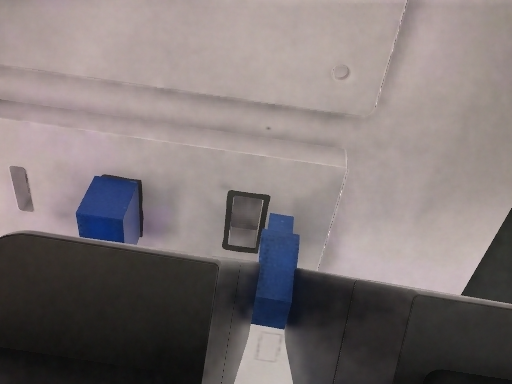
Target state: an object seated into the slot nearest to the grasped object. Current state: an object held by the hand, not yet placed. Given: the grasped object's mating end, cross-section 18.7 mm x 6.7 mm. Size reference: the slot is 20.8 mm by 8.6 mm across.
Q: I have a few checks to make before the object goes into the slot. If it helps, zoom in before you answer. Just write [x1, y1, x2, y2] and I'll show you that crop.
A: [170, 140, 380, 350]
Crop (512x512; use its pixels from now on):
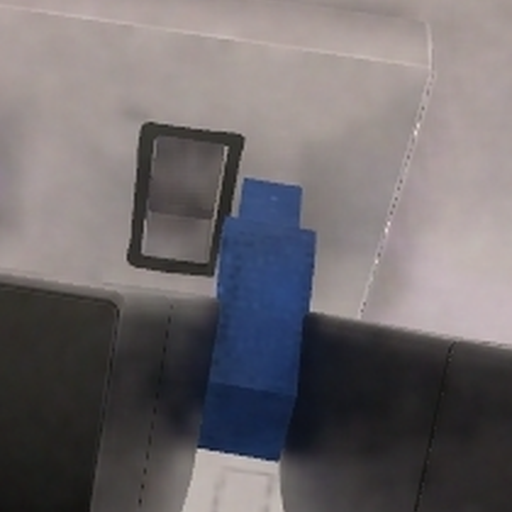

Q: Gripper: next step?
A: Tilt the object's back end 5° farther from the camera, pivoting on its leading end. Move the object 0.009 m left and 0.002 m farther from the camera. Then push it straight in.

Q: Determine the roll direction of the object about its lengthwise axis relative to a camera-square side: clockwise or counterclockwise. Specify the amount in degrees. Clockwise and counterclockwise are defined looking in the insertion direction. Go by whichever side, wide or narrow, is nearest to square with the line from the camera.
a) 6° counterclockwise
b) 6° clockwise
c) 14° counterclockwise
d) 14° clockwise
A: b

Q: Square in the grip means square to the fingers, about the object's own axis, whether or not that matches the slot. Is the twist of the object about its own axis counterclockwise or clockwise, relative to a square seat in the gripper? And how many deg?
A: 0°
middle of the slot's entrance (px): [182, 204]
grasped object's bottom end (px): [259, 245]
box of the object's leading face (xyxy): [219, 177, 302, 309]
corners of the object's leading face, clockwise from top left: [243, 177], [302, 186], [274, 309], [219, 300]
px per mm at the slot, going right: 8.4
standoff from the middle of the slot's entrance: 0.008 m
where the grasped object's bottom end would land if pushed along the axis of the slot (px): [262, 199]
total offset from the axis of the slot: 0.010 m
